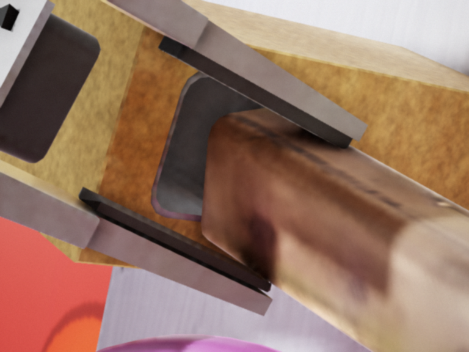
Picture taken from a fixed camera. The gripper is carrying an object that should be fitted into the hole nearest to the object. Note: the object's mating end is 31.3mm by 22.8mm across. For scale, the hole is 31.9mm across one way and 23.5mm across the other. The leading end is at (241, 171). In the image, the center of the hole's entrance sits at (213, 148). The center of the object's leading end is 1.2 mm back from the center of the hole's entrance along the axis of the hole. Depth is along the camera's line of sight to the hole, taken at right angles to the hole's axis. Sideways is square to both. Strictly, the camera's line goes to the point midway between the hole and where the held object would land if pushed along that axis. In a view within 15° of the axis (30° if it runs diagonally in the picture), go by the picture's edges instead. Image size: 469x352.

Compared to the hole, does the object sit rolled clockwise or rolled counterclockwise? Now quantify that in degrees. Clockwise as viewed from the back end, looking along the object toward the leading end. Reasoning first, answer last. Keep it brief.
Across its leading end, its midline runs from (235, 233) to (247, 107)
Matched to the hole, that would run from (221, 233) to (262, 107)
So it's rolled about 15° counterclockwise
Final answer: counterclockwise, 15°
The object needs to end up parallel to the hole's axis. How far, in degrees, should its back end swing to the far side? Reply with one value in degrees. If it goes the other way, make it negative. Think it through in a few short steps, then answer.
Leading end at (241, 171)
50 mm back along its center line: (383, 257)
If it were straight, that would be at (373, 254)
The difference has a component of 10.3 px to the far side
At about 3.48 px/mm, that's 10.3 / 3.48 = 3.0 mm
Its back end leans asin(3.0 / 50) = 3° that way, so its leading end points to the near side
Final answer: -3
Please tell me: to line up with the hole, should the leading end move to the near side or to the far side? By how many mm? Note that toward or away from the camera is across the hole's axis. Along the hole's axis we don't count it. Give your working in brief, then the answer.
Leading end at (241, 171), hole at (213, 148)
Gap along the axis ≈ 1.2 mm
Pushed straight in, it lands at (238, 169)
Its miss has a component of 33.0 px to the far side
Scale that way ≈ 3.45 px/mm
Offset = 33.0 / 3.45 = 9.6 mm
Final answer: near side, 9.6 mm
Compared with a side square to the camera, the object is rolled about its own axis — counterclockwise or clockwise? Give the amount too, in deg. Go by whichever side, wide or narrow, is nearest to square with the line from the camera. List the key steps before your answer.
Across its leading end, its midline runs from (235, 233) to (247, 107)
Square to the camera, that would run from (206, 229) to (276, 113)
So it's rolled about 33° counterclockwise
Final answer: counterclockwise, 33°
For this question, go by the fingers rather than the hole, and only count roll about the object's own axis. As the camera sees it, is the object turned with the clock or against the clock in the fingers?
against
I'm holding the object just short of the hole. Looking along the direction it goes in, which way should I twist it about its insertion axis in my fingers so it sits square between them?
Clockwise
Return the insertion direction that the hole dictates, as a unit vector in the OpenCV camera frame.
[-0.53, -0.34, 0.78]
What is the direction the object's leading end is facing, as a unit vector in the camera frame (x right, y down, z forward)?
[-0.58, -0.35, 0.74]
